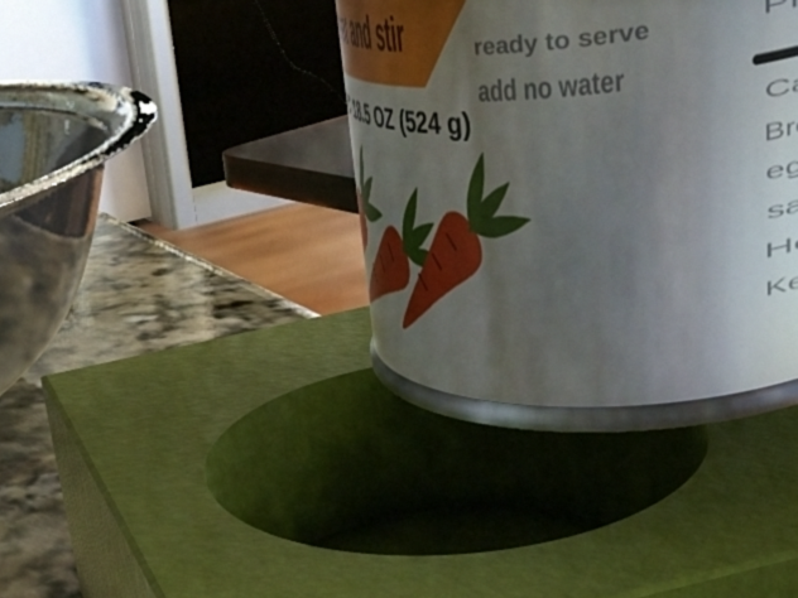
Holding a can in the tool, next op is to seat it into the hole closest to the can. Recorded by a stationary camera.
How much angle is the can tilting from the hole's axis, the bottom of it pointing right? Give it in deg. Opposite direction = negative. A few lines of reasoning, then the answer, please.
Bottom at (625,334)
30 mm back along its center line: (616,131)
If it were straight, that would be at (620,131)
The difference has a component of 3.9 px left
At about 7.5 px/mm, that's 3.9 / 7.5 = 0.5 mm
Its tail end leans asin(0.5 / 30) = 1° that way, so its bottom points right
So: +1

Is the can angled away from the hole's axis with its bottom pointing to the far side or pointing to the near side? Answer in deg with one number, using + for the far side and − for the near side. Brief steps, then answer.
If it were straight, the can would be seen about 70° from end-on
It's seen about 71° from end-on
Its tail end leans 71 - 70 = 1° to the far side, so its bottom points to the near side
So: -1
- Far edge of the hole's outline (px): (454,356)
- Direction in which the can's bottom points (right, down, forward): [0.16, 0.91, 0.39]
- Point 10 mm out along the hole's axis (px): (443,381)

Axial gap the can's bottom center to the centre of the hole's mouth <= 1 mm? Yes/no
No
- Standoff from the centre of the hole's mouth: 14.5 mm
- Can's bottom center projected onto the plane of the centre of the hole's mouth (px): (627,424)
